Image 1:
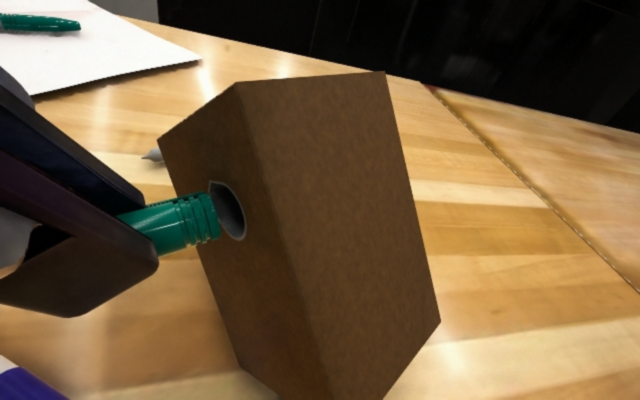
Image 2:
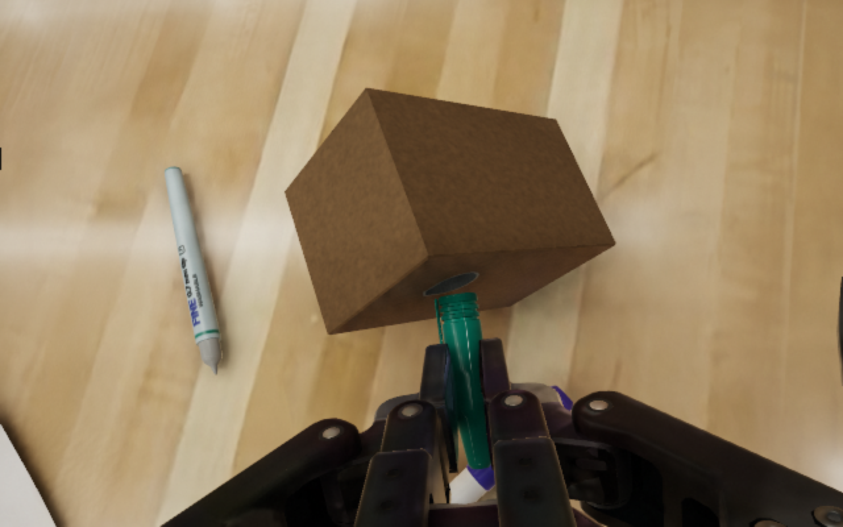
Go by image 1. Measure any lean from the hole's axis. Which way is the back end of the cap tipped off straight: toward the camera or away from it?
The back end is tipped away from the camera.
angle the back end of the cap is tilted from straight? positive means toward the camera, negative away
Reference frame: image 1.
-14°
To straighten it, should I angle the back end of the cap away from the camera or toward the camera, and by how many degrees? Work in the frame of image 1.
Toward the camera, 14 degrees
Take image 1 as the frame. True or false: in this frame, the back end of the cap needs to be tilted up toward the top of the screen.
False
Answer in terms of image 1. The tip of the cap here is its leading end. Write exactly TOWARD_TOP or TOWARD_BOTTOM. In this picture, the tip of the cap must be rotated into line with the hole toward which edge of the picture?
TOWARD_TOP
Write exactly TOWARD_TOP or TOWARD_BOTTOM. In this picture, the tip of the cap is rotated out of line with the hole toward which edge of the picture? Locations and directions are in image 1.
TOWARD_BOTTOM
